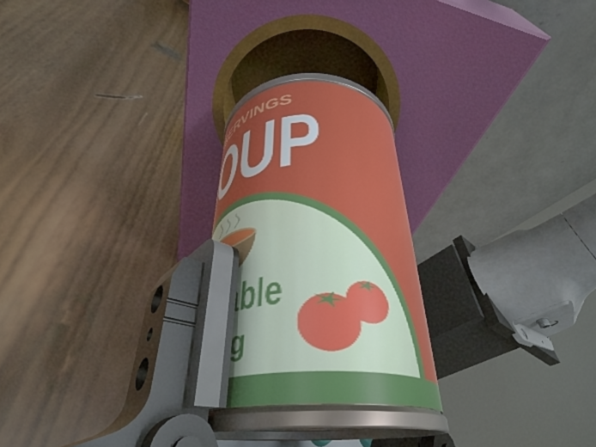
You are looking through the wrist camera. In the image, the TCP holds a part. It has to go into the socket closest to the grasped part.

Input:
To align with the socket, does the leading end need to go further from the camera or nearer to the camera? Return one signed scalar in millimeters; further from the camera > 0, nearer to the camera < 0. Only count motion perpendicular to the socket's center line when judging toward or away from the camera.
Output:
-4.9
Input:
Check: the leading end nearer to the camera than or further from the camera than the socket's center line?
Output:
Further
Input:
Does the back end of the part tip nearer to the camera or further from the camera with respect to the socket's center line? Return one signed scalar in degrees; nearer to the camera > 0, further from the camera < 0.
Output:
-13
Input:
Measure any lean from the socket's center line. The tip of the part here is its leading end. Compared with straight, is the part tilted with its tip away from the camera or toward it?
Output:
It's tilted with its tip toward the camera.
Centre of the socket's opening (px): [306, 120]
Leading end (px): [308, 148]
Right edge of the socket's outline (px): [388, 114]
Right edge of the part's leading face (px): [392, 144]
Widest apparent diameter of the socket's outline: 166 px
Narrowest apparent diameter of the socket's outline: 156 px
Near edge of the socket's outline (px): [300, 29]
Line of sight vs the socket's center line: 28°
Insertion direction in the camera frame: [-0.03, -0.73, 0.68]
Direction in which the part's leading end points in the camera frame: [-0.01, -0.87, 0.49]
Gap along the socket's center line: 12.7 mm
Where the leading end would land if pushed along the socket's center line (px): [307, 131]
